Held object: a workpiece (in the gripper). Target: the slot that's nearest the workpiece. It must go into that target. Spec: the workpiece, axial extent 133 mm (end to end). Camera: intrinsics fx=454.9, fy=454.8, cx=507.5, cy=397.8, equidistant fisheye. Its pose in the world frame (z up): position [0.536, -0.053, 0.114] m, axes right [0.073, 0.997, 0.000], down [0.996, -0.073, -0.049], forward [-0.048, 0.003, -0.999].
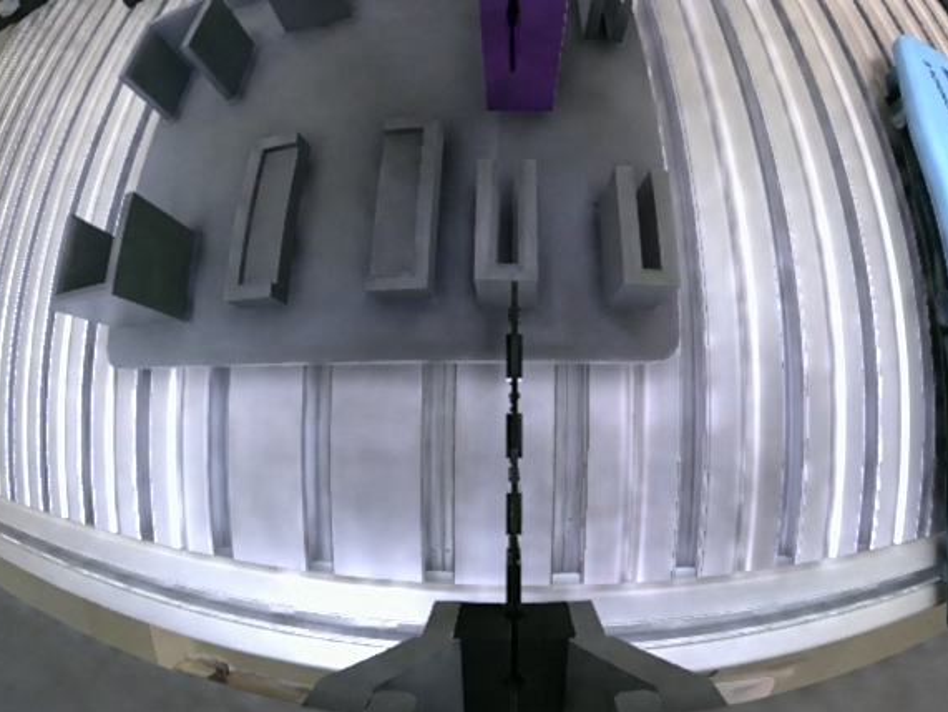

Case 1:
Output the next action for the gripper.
Move the workpiece 3 mm farther from the camera. Then push it straight in.
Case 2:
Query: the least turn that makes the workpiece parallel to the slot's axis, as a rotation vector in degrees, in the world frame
[0, -2, 0]
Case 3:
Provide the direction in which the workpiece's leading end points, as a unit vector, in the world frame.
[-1.00, 0.07, 0.03]
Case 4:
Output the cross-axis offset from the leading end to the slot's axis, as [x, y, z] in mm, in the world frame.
[0.0, 0.2, -2.7]
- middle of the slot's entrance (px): (512, 37)
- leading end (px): (513, 299)
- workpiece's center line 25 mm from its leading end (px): (514, 423)
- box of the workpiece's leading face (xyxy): [511, 279, 517, 313]
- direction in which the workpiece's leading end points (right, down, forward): [-0.01, -1.00, 0.02]
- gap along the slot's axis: 79 mm
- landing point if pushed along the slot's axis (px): (512, 30)
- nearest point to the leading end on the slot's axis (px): (514, 302)
